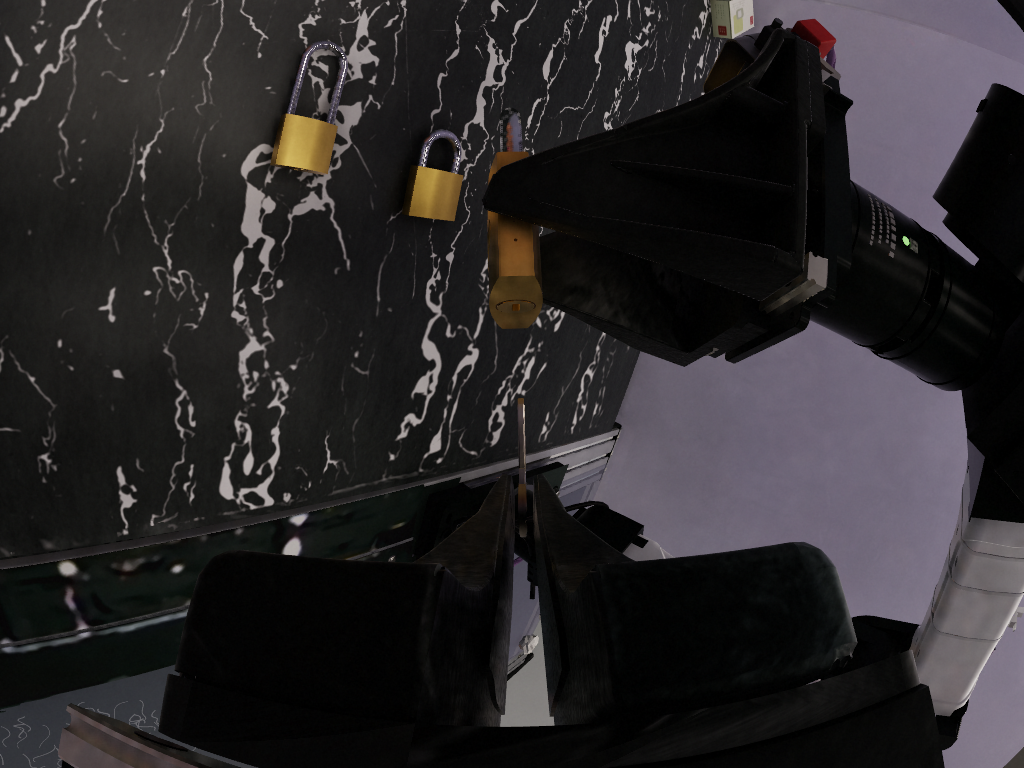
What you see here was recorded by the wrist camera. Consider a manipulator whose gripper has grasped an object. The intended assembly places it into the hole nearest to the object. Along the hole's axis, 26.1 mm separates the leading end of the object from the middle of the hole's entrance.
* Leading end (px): (520, 398)
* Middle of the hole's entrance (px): (515, 307)
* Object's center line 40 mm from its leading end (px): (523, 530)
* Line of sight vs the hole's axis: 72°
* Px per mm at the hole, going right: 3.4
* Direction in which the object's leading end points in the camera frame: [-0.02, -1.00, 0.07]
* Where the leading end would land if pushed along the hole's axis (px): (518, 314)
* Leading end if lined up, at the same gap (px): (518, 395)
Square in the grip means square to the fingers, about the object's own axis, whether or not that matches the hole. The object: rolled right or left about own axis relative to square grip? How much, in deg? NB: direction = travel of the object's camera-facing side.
Left, 3°
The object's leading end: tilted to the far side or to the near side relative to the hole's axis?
Near side
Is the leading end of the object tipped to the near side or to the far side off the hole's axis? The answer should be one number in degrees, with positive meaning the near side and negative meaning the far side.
5
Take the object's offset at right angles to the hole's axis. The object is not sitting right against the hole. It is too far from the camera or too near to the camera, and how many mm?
Too far from the camera, by 6.7 mm.
